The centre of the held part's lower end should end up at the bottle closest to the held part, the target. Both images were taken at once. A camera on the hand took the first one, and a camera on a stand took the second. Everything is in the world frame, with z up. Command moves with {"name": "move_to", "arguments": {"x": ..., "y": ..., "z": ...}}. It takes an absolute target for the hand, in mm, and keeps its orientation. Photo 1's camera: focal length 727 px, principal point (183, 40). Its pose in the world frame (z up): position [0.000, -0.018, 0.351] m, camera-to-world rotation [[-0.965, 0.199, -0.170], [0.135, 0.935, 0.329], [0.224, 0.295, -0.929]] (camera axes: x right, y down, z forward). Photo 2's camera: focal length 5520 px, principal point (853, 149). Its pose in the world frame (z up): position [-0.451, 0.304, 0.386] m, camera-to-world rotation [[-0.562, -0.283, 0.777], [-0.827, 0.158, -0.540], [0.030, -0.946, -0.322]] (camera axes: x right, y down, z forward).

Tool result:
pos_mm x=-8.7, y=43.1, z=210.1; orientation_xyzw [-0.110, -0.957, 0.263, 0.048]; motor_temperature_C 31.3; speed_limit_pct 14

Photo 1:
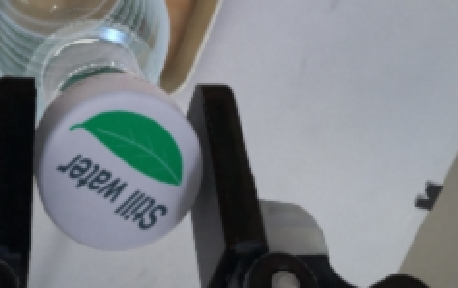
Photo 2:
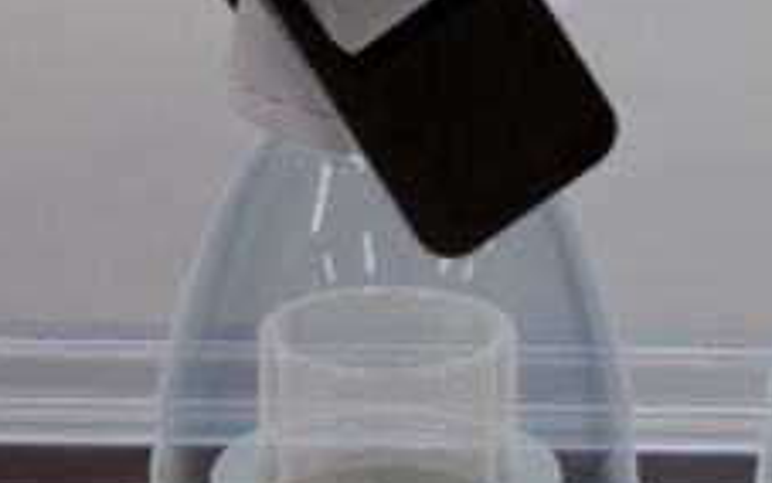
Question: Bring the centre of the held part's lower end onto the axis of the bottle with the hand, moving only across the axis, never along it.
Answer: {"name": "move_to", "arguments": {"x": -8.8, "y": 43.1, "z": 210.1}}
